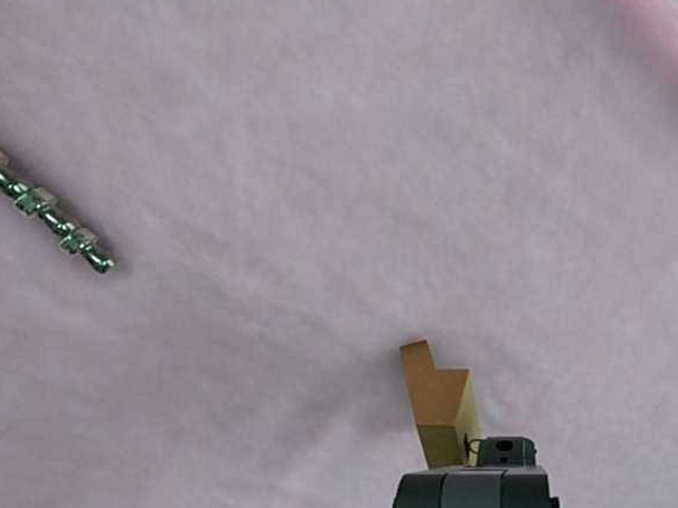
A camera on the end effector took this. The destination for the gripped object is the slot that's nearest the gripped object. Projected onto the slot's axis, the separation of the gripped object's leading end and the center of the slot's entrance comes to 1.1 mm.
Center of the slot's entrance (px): (466, 446)
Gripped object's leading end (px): (468, 446)
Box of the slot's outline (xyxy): [463, 430, 470, 463]
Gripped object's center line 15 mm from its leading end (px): (503, 448)
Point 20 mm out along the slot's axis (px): (514, 448)
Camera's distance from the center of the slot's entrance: 18.2 cm
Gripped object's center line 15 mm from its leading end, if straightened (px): (503, 447)
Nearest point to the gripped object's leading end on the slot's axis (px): (469, 446)
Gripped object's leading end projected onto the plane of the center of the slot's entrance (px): (465, 446)
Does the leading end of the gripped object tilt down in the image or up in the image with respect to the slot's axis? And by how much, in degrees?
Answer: 1° up
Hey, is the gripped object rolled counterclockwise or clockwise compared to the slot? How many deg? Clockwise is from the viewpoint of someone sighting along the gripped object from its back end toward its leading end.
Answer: Unclear from this view: somewhere between 29° clockwise and 0°. I'd look again from closer, or from another side.
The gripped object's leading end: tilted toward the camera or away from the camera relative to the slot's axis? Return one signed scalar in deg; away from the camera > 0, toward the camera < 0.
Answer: 0
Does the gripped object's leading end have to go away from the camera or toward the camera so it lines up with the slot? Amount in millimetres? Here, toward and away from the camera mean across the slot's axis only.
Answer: Unclear from this view: somewhere between 0.0 mm and 10.0 mm away. I'd look again from closer, or from another side.
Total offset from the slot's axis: 2.2 mm
